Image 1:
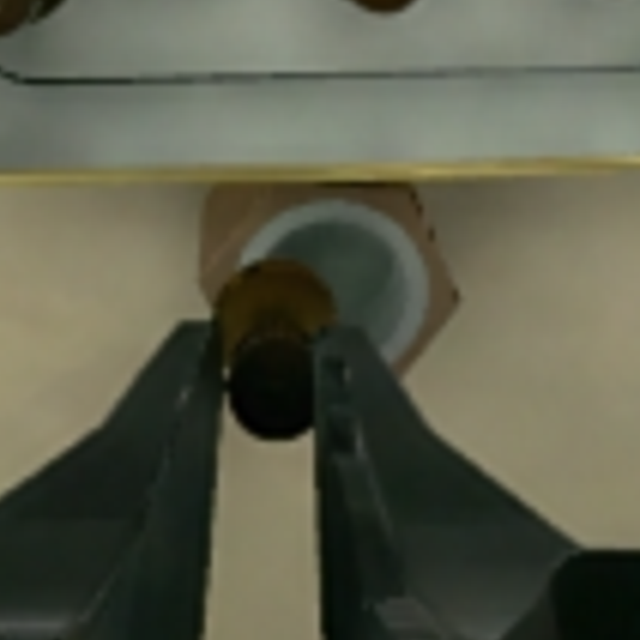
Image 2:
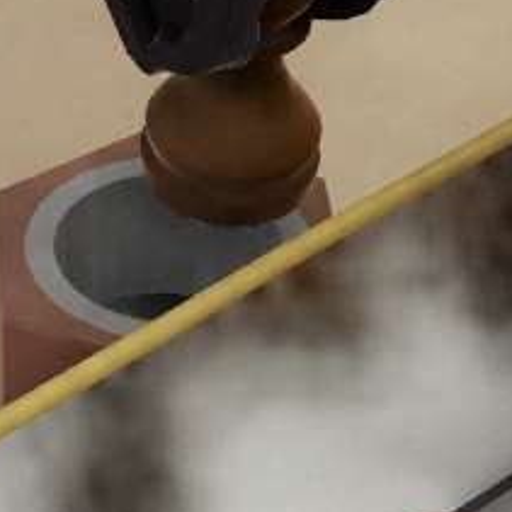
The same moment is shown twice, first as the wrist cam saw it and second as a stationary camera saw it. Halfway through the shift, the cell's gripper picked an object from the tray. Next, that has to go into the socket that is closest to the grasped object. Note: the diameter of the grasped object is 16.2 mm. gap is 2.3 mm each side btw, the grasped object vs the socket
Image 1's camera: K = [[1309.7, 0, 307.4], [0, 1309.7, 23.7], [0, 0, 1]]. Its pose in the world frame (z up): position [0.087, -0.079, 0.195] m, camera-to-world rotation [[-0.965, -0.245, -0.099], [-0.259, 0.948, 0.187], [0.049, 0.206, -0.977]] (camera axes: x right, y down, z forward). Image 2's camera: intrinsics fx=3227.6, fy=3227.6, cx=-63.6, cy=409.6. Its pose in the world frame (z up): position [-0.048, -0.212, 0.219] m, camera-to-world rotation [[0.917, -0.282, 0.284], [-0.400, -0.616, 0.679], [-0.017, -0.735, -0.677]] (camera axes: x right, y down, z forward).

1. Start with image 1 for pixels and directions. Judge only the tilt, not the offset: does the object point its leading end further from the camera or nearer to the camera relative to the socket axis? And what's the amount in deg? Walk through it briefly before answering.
If it were straight, the object would be seen about 24° from end-on
It's seen about 21° from end-on
Its tail end leans 24 - 21 = 3° nearer to the camera, so its leading end points further from the camera
So: 3° further
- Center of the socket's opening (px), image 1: (330,294)
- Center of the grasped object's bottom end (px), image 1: (274,312)
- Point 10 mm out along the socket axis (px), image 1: (335,327)
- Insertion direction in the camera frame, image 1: [-0.05, -0.21, 0.98]
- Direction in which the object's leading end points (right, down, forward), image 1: [-0.04, -0.14, 0.99]
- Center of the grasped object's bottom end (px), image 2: (226,176)
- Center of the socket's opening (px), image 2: (168,245)
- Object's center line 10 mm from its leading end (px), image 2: (237,90)
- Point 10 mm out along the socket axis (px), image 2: (172,158)
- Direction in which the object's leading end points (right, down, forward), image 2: [-0.03, 0.71, 0.71]
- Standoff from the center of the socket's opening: 3.8 mm
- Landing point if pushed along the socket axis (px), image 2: (224,208)
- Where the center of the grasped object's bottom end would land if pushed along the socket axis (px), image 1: (274,300)
